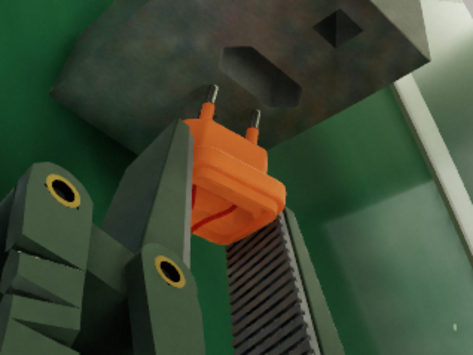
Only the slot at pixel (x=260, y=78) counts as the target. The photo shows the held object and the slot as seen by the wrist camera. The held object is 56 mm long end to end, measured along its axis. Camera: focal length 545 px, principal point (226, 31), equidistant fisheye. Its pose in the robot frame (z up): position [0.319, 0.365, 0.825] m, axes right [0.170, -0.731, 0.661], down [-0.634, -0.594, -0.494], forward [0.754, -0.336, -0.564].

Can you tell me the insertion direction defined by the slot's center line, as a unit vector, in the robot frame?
[1.00, 0.01, 0.00]

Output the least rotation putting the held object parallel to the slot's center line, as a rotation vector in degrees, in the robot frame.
[0, -2, 0]

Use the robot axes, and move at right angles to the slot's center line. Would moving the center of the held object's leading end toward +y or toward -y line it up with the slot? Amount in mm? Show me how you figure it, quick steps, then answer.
Move to the right ≈ 7.2 mm, along [0.01, -0.81, 0.59]
Move further from the camera ≈ -10.2 mm, along [0.01, -0.59, -0.81]
y: 7.2 × -0.81 + -10.2 × -0.59 = 0.2 mm
So: +y, 0.2 mm

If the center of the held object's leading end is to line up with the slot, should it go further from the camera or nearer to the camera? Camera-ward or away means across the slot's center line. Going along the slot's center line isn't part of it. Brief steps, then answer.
Leading end at (234, 99), slot at (260, 78)
Gap along the axis ≈ 2.1 mm
Pushed straight in, it lands at (235, 95)
Its miss has a component of 20.9 px further from the camera
Scale that way ≈ 2.04 px/mm
Offset = 20.9 / 2.04 = 10.2 mm
So: Nearer
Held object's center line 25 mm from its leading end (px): (223, 157)
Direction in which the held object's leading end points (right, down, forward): [0.15, -0.62, 0.77]
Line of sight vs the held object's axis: 47°
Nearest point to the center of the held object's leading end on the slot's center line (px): (260, 83)
